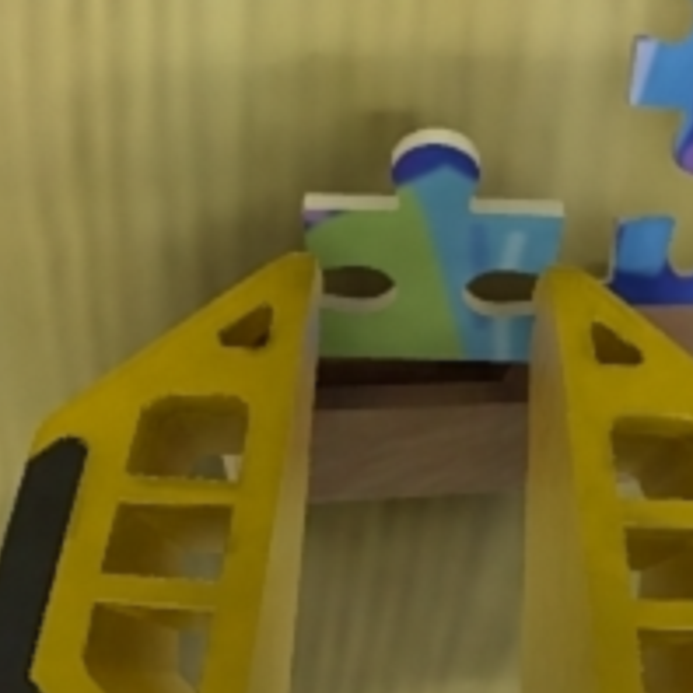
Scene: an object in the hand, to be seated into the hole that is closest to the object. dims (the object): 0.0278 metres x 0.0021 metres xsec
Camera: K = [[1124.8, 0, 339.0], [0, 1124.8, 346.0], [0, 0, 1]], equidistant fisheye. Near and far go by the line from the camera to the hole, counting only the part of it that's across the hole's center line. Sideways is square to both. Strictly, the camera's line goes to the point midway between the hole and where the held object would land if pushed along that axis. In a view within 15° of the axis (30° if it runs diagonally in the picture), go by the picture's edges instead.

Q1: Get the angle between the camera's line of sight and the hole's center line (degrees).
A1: 33

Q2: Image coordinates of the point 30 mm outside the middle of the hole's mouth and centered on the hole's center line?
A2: (478, 235)

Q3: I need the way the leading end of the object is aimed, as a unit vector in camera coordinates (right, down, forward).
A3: [0.04, 0.54, 0.84]

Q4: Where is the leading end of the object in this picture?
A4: (426, 352)

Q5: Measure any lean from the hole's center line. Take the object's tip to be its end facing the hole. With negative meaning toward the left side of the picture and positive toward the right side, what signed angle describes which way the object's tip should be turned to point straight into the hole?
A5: -12°

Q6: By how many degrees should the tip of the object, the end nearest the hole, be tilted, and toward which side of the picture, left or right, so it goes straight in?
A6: 12° to the left

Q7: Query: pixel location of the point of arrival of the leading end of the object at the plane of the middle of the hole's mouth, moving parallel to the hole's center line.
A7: (417, 370)

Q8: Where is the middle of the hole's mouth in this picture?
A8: (414, 371)

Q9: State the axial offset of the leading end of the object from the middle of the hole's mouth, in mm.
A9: 5

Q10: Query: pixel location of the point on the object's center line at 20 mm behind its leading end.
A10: (431, 256)

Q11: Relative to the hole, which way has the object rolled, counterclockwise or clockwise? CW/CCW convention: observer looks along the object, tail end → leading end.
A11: clockwise

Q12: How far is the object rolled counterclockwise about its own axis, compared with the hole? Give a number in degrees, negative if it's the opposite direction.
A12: -11

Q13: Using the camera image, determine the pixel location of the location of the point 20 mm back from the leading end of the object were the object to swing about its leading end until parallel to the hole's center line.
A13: (469, 262)

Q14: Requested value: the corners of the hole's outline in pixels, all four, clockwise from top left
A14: (302, 362), (516, 356), (522, 380), (305, 387)

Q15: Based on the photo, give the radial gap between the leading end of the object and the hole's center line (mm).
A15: 0
